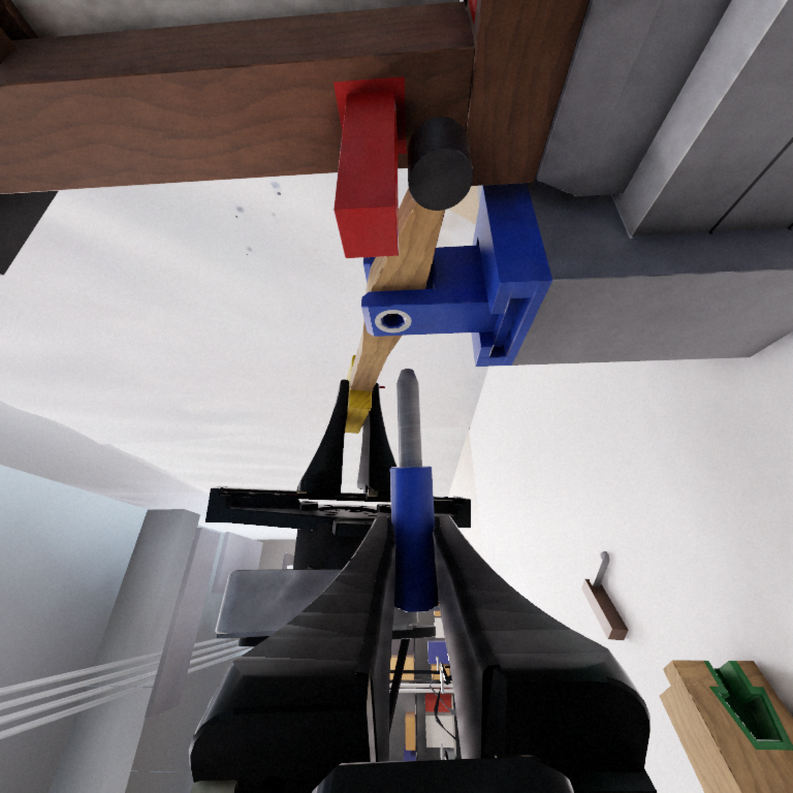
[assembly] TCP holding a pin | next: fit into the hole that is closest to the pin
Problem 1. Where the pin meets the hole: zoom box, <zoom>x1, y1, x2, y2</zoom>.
<zoom>280, 240, 520, 480</zoom>
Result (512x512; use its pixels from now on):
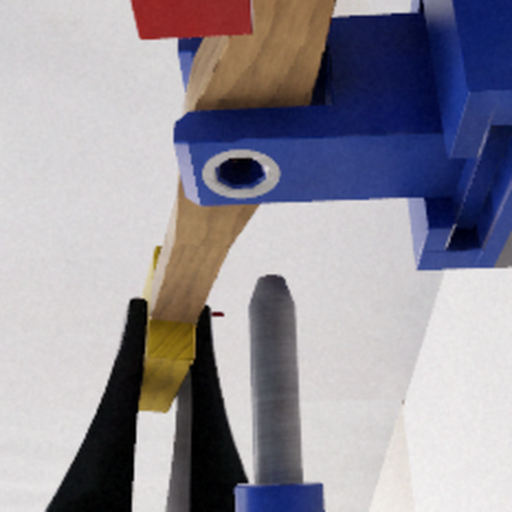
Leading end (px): (270, 277)
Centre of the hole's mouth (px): (240, 174)
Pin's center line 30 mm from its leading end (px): (277, 457)
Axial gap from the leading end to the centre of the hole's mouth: 26.5 mm
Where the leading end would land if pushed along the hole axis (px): (266, 152)
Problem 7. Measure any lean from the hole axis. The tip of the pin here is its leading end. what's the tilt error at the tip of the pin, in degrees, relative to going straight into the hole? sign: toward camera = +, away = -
+15°
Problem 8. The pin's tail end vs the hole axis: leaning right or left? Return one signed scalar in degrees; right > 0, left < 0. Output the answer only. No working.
0
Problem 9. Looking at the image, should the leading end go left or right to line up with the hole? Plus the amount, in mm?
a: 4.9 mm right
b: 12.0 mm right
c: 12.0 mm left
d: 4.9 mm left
d
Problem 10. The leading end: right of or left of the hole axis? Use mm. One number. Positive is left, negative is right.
-4.9
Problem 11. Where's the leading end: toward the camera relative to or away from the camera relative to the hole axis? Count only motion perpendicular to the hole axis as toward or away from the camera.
Toward
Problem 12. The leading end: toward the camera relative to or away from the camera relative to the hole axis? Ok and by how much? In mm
Toward, 6.4 mm
